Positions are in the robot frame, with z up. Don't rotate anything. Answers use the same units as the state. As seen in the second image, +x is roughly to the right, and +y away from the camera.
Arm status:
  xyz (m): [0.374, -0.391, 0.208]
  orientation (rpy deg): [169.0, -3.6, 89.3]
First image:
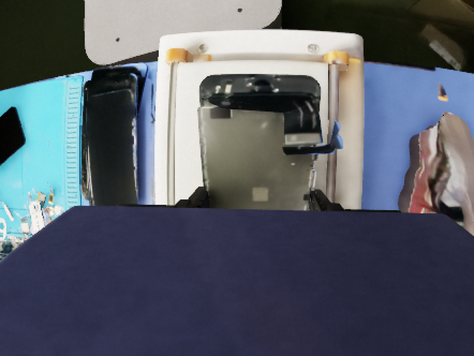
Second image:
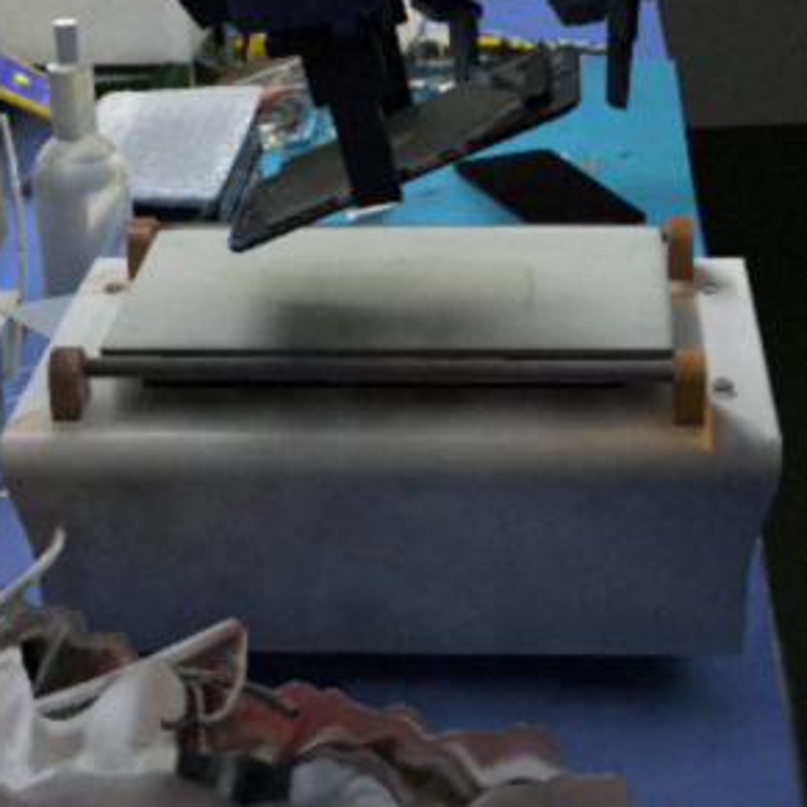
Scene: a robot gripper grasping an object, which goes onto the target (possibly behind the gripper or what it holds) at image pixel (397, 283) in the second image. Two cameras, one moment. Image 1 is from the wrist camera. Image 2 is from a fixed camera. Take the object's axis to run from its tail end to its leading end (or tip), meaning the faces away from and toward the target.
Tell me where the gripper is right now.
[0.374, -0.391, 0.208]

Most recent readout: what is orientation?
[169.0, -3.6, 89.3]

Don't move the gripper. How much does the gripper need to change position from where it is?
[0.000, 0.000, 0.000]
